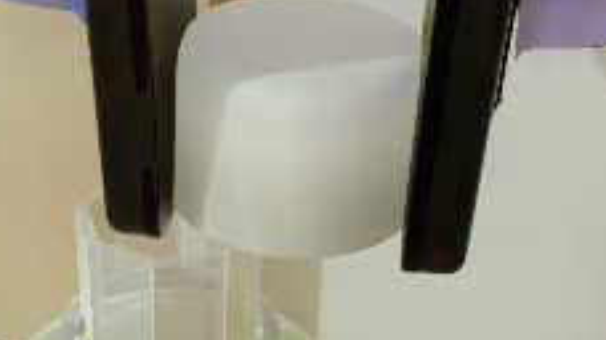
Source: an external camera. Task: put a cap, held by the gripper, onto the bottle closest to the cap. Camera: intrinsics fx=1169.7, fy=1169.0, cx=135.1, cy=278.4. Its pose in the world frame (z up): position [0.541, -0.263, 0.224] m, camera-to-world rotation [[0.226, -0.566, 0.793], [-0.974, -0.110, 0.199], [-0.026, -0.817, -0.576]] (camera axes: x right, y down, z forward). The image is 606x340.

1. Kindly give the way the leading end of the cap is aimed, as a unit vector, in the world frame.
[-0.01, 0.02, -1.00]

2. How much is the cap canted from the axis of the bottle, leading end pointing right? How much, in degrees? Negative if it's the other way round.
-1

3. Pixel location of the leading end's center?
(291, 192)

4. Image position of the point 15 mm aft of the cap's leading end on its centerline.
(300, 72)

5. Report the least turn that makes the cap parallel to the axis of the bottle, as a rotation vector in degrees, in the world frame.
[-1, -1, 0]

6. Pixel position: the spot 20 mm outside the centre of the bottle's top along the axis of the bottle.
(166, 57)

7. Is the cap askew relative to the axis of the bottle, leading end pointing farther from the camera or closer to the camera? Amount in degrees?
0°

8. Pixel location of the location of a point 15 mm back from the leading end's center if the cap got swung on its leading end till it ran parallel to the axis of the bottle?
(298, 72)

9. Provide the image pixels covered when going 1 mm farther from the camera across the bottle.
4.5

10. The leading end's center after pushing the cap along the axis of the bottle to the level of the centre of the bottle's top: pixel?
(289, 224)

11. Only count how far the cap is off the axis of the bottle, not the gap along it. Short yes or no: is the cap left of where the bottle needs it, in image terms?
No

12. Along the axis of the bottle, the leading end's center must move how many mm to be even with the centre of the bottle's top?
4 mm

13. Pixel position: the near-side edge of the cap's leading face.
(295, 260)

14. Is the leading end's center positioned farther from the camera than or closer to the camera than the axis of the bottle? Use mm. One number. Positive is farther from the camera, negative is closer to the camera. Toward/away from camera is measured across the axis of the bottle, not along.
-2

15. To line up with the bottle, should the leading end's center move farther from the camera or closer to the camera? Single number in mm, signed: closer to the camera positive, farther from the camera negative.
-2

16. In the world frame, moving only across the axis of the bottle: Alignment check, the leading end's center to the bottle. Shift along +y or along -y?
+y

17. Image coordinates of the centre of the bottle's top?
(167, 212)

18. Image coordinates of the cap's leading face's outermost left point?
(169, 188)
